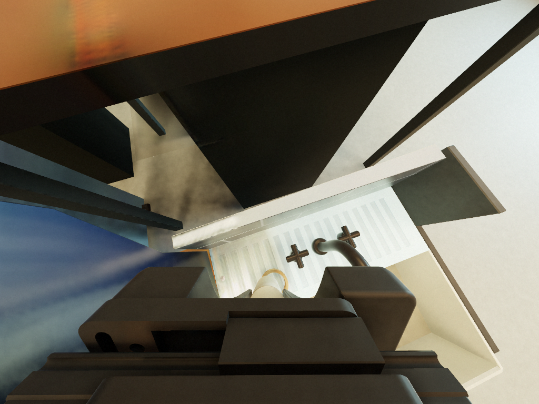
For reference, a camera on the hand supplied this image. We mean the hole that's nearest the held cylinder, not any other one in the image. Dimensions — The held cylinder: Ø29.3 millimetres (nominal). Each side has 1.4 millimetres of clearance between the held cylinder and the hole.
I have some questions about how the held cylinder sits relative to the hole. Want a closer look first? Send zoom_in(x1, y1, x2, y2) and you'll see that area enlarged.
zoom_in(230, 250, 330, 350)
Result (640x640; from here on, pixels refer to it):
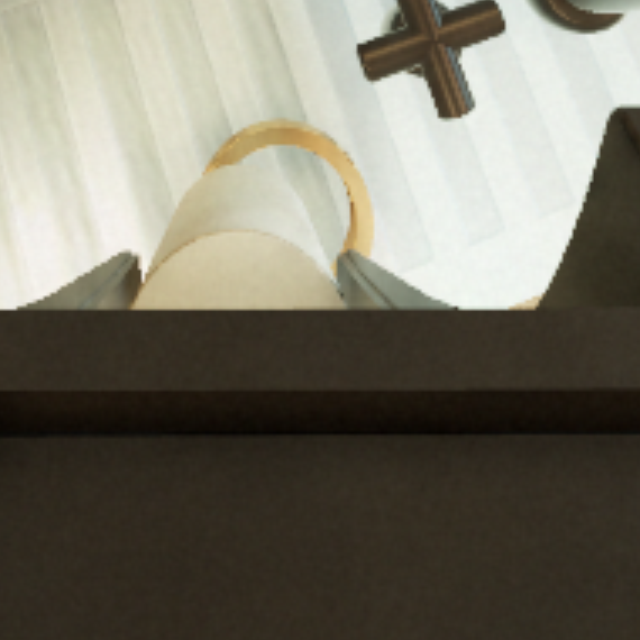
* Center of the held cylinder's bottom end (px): (240, 243)
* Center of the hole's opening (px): (283, 224)
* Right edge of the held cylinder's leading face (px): (312, 243)
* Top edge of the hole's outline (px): (283, 144)
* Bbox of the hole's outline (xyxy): [211, 145, 356, 306]
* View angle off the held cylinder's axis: 8.4°
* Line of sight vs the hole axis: 11.2°
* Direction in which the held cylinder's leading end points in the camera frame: [-0.01, 0.35, 0.94]
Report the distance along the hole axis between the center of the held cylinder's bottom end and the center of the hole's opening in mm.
Unclear from nearly end-on: about 2 to 28 mm. A look from the side would settle it.
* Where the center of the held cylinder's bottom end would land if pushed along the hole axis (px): (240, 221)
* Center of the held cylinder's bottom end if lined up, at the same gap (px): (287, 246)
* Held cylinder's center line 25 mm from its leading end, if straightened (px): (240, 275)
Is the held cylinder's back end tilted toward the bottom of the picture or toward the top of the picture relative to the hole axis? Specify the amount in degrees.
3.4° up
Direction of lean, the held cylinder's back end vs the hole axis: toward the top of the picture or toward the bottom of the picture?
Up
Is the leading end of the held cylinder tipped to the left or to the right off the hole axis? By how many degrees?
0.1° right
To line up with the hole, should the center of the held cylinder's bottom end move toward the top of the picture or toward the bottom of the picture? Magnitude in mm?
0.7 mm down
